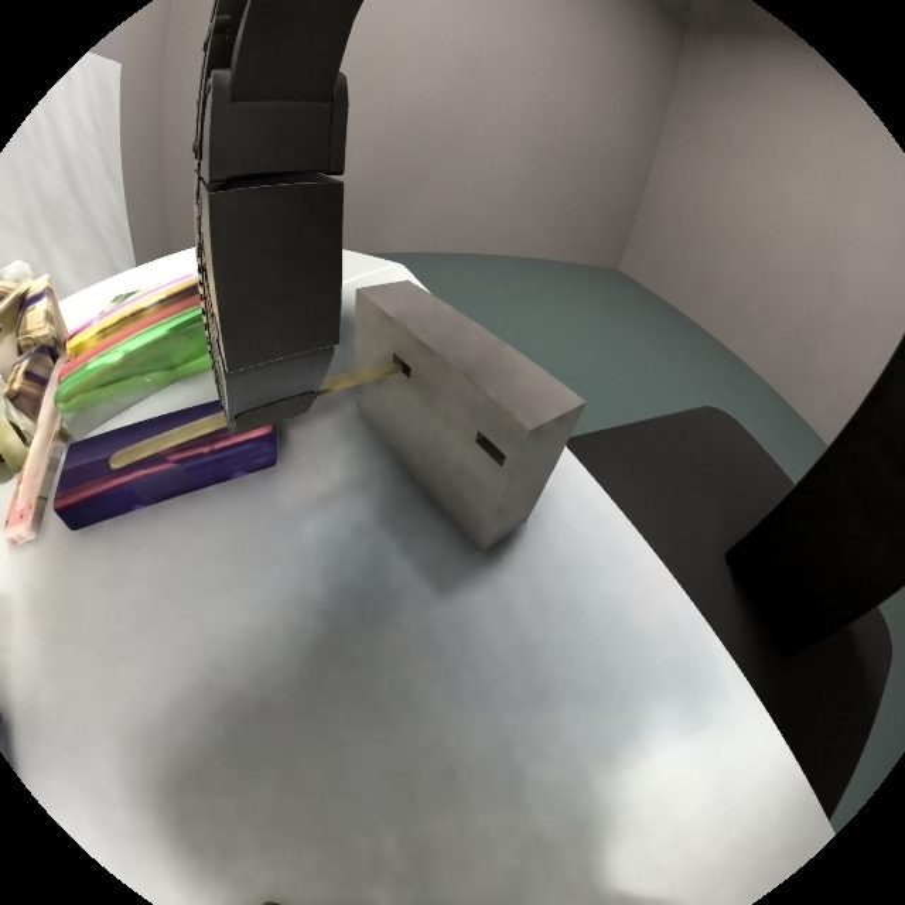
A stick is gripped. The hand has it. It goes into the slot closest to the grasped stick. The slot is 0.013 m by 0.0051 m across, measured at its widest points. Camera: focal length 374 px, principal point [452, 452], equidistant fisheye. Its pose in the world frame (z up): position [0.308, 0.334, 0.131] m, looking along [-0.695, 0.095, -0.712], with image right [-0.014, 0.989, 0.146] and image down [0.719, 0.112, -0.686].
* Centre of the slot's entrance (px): [401, 365]
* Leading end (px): [399, 365]
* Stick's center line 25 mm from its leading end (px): [340, 381]
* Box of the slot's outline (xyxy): [392, 352, 411, 379]
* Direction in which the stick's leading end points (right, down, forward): [0.78, -0.33, 0.54]
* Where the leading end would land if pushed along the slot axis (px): [401, 365]
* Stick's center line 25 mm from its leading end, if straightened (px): [340, 384]
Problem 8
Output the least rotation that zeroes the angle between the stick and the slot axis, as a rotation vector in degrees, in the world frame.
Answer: [2, 2, 0]
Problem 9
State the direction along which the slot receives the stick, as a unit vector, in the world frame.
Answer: [-0.63, 0.78, 0.00]
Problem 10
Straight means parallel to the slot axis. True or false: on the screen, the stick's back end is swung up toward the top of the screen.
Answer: True
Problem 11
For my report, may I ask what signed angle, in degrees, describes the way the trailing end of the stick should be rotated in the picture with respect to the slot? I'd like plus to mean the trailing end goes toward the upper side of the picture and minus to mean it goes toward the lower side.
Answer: -2°
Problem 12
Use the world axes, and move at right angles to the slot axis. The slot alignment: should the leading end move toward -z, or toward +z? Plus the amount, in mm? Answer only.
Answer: 0 mm
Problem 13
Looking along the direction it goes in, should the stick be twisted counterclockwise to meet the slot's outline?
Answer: No.
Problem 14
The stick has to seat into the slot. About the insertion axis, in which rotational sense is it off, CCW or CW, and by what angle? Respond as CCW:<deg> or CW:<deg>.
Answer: CCW:16
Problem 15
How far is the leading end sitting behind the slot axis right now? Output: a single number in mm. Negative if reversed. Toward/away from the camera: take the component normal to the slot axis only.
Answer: 0
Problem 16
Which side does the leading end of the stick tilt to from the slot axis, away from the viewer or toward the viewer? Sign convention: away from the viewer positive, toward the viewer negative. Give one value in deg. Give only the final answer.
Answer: 1
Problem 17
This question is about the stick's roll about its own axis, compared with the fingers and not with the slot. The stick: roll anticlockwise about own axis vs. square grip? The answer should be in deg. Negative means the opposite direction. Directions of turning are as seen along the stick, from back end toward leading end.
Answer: 19
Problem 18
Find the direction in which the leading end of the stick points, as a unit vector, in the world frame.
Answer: [-0.62, 0.78, -0.04]
